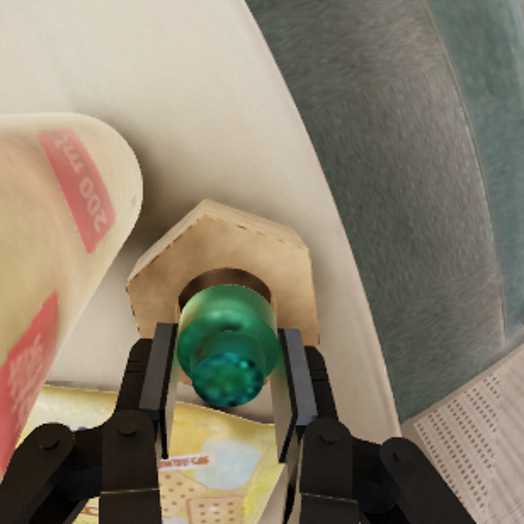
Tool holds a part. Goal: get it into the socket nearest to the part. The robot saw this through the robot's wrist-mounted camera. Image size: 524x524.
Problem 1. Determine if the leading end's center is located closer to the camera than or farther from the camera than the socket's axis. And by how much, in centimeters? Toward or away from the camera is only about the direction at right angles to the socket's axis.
0.2 cm closer
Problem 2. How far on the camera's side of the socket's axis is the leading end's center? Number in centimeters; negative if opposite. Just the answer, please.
0.2
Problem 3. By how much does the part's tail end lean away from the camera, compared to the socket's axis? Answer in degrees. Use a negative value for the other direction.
8
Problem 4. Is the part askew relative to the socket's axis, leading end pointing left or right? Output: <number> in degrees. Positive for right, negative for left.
3
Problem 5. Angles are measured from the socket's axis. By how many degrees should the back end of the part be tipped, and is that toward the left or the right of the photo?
3°, toward the right.
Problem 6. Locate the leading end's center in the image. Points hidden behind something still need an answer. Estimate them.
(227, 324)
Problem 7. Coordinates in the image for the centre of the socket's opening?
(226, 316)
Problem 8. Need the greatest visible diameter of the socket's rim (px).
102
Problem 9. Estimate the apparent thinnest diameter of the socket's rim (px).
93
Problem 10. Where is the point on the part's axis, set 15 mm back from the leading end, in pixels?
(227, 352)
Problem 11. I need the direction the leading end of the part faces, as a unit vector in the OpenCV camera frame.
[0.06, -0.56, 0.83]
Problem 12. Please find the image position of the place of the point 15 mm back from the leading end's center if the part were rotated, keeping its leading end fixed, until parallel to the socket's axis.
(229, 346)
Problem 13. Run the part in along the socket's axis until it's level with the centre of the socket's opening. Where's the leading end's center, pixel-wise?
(226, 311)
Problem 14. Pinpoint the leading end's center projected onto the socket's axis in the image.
(227, 329)
